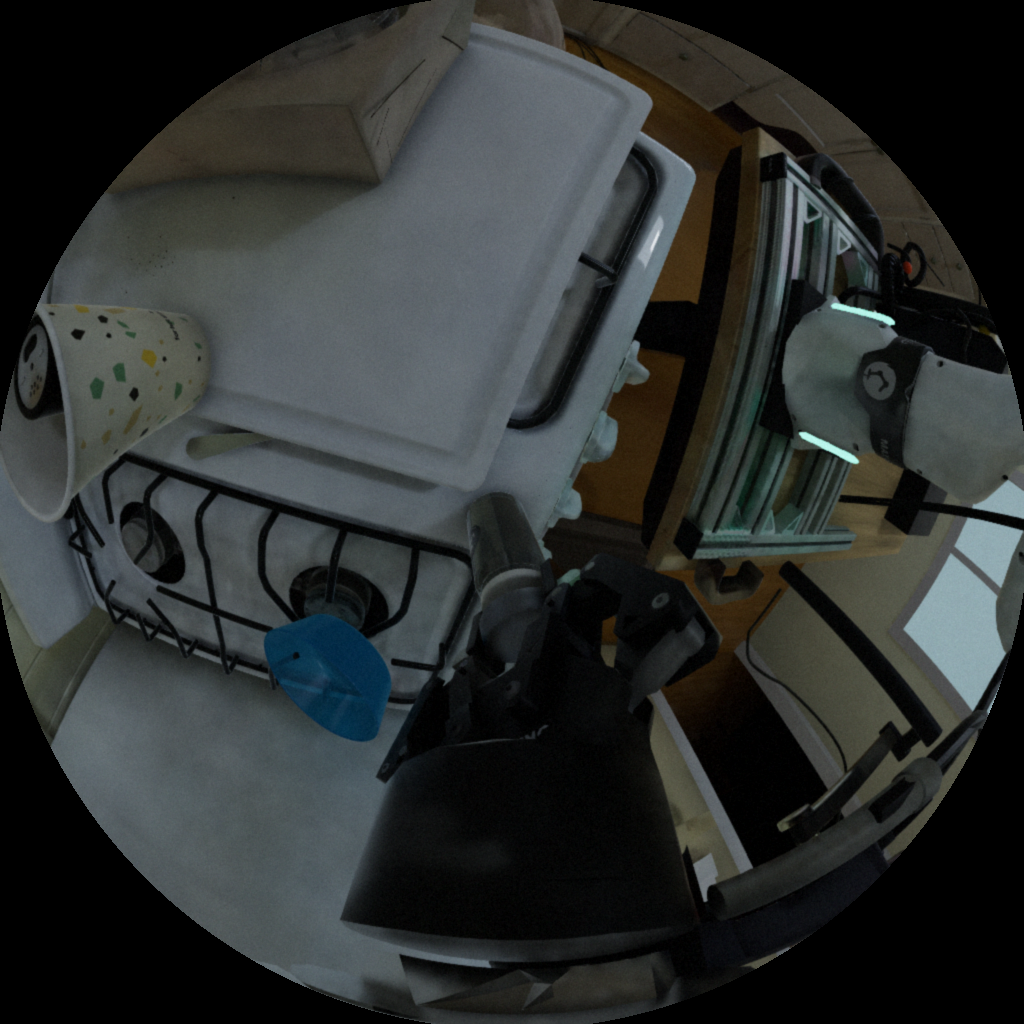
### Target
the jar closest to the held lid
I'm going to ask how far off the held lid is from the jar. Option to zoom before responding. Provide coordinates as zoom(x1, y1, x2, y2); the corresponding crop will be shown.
zoom(430, 530, 580, 680)
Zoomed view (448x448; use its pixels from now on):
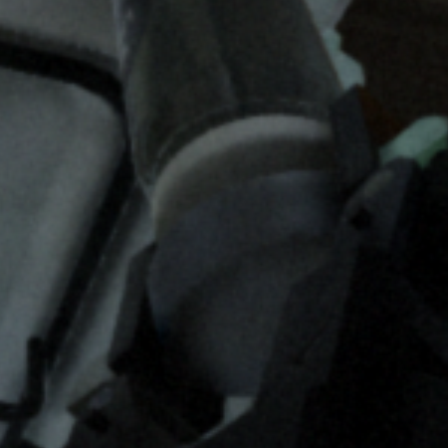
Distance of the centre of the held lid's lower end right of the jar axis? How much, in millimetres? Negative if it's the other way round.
-1
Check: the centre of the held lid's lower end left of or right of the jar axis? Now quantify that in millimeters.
1 mm left
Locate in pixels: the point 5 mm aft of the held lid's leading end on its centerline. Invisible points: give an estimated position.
(281, 282)
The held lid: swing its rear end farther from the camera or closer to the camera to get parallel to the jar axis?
Closer
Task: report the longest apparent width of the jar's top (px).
222
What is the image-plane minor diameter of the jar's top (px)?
156
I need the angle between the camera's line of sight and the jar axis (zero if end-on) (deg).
45
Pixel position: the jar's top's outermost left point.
(157, 249)
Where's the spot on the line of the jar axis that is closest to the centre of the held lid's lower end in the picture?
(276, 259)
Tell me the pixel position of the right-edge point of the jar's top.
(373, 190)
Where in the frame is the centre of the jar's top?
(266, 221)
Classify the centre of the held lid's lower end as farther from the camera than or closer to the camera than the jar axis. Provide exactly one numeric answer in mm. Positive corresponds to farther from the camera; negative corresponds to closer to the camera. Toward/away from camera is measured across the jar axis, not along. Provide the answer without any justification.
0
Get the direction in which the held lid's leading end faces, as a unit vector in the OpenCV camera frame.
[-0.25, -0.53, 0.81]
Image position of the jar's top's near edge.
(243, 139)
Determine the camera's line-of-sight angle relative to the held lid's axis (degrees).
52
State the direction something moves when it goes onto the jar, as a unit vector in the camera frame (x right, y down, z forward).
[-0.17, -0.48, 0.86]
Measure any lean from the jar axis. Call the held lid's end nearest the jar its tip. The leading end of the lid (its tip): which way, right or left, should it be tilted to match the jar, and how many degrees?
Right, 3°
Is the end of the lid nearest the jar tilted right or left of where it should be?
left
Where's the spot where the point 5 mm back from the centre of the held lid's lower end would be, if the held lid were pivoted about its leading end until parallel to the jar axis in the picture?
(279, 281)
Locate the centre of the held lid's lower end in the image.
(273, 260)
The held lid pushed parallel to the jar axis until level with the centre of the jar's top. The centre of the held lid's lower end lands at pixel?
(263, 222)
